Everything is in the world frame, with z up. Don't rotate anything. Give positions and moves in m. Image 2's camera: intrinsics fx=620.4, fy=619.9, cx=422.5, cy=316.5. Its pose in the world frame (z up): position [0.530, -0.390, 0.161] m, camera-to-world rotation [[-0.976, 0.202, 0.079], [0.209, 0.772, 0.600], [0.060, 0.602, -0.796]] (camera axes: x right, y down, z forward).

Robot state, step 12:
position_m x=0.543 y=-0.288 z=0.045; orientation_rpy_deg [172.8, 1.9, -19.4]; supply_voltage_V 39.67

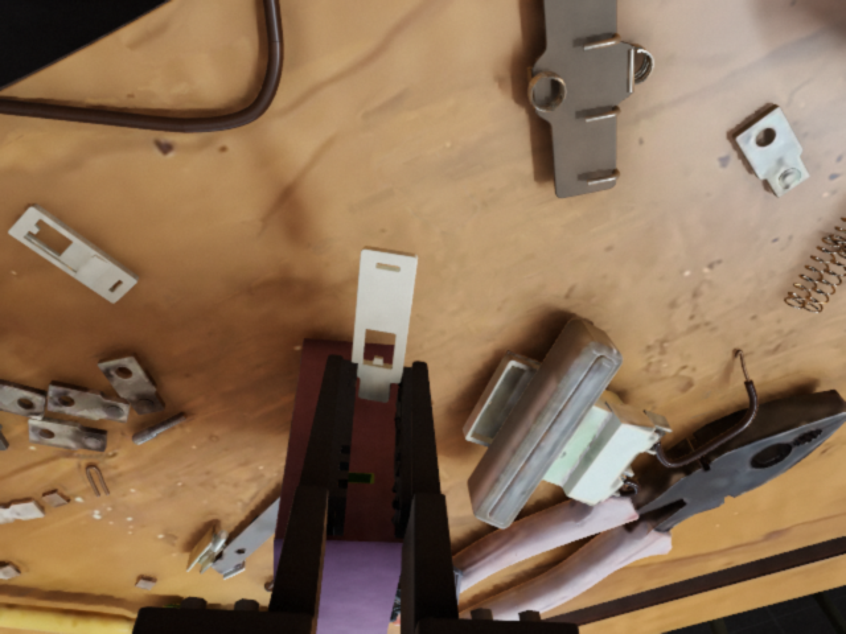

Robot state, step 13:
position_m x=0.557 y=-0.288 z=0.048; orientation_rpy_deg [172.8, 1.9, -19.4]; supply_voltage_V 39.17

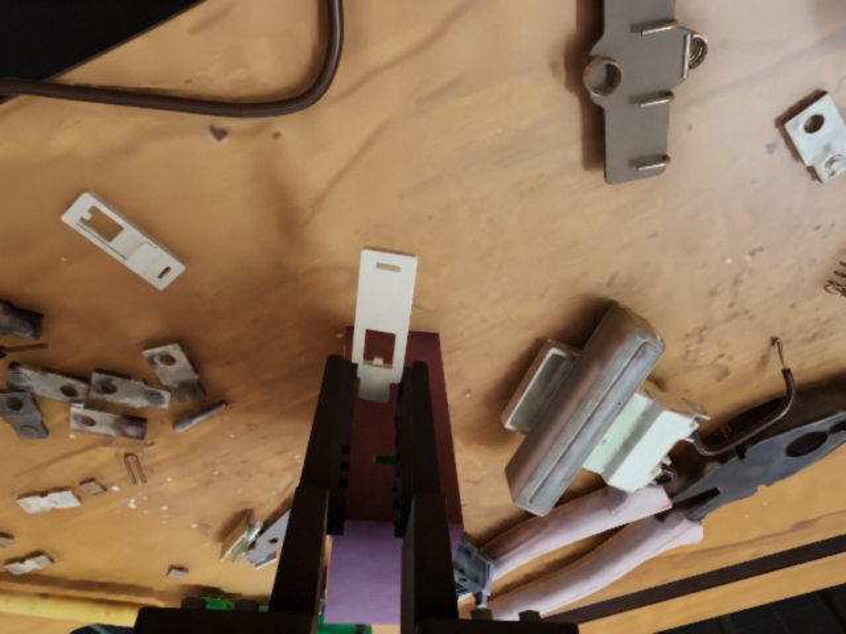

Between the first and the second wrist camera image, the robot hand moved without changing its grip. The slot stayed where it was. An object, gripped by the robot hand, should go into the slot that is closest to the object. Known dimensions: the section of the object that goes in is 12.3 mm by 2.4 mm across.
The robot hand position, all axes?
x=0.557 y=-0.288 z=0.048

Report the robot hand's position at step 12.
x=0.543 y=-0.288 z=0.045

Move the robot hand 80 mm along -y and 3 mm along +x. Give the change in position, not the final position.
x=0.003 y=-0.080 z=0.000
